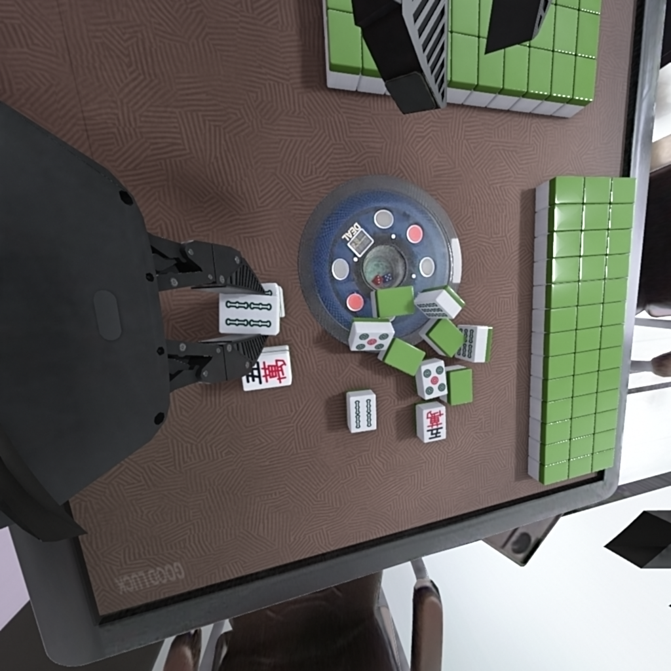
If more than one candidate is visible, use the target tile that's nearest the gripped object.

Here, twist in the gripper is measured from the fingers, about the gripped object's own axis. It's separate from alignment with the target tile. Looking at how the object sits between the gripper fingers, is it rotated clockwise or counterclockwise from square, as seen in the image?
Clockwise

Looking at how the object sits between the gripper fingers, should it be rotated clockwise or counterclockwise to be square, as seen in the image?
Counterclockwise

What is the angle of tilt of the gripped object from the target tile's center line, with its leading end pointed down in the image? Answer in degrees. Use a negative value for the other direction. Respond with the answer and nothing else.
0

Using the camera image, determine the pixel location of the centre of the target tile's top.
(253, 301)

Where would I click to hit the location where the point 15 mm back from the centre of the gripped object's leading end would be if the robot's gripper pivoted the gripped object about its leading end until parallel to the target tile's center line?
(251, 314)

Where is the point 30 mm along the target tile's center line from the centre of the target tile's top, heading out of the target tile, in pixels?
(245, 299)

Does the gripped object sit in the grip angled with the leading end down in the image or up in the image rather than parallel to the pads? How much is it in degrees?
0°

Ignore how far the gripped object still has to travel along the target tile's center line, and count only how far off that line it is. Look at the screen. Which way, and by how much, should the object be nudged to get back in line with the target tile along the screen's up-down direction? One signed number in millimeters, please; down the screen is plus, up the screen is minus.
-13.0 mm

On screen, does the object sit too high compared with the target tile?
No

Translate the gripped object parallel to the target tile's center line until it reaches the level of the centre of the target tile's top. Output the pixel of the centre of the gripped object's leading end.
(255, 314)

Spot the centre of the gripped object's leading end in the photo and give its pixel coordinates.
(254, 314)

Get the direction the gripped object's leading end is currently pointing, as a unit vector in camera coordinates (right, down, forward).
[-0.17, -0.10, 0.98]

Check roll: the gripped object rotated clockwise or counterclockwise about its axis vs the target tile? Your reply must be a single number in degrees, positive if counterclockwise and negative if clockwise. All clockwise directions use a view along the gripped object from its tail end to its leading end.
-7

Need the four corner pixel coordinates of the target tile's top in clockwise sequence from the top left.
(224, 284), (276, 282), (279, 317), (229, 320)

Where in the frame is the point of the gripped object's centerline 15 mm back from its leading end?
(251, 314)
